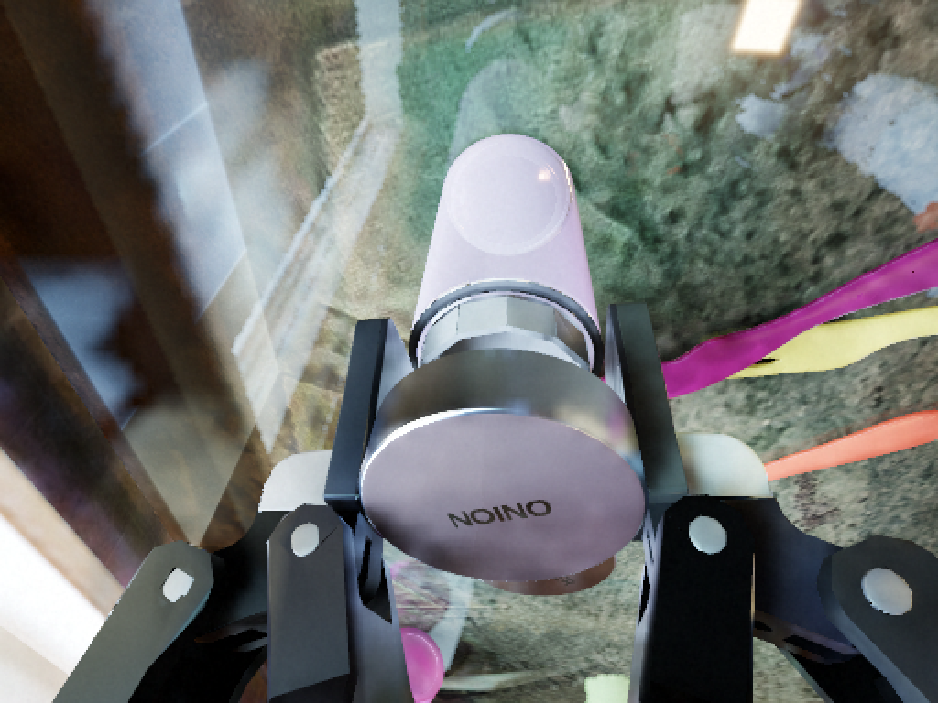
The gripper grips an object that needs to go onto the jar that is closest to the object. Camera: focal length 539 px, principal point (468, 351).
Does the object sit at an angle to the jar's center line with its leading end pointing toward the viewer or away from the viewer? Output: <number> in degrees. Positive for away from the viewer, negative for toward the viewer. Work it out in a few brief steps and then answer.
Leading end at (502, 447)
10 mm back along its center line: (500, 497)
If it were straight, that would be at (501, 499)
The difference has a component of 1.8 px toward the viewer
At about 3.6 px/mm, that's 1.8 / 3.6 = 0.5 mm
Its rear end leans asin(0.5 / 10) = 3° that way, so its leading end points away from the viewer
So: 3
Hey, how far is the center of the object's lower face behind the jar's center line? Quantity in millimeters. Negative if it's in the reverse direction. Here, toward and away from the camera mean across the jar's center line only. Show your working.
Leading end at (502, 447), jar at (503, 395)
Gap along the axis ≈ 20.7 mm
Pushed straight on, it lands at (504, 362)
Its miss has a component of 32.5 px toward the viewer
Scale that way ≈ 3.48 px/mm
Offset = 32.5 / 3.48 = 9.3 mm
So: -9.3
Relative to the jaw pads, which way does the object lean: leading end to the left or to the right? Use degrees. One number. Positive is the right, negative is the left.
0
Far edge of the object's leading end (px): (501, 521)
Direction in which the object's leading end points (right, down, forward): [0.08, -0.64, 0.77]
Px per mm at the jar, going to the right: 4.8
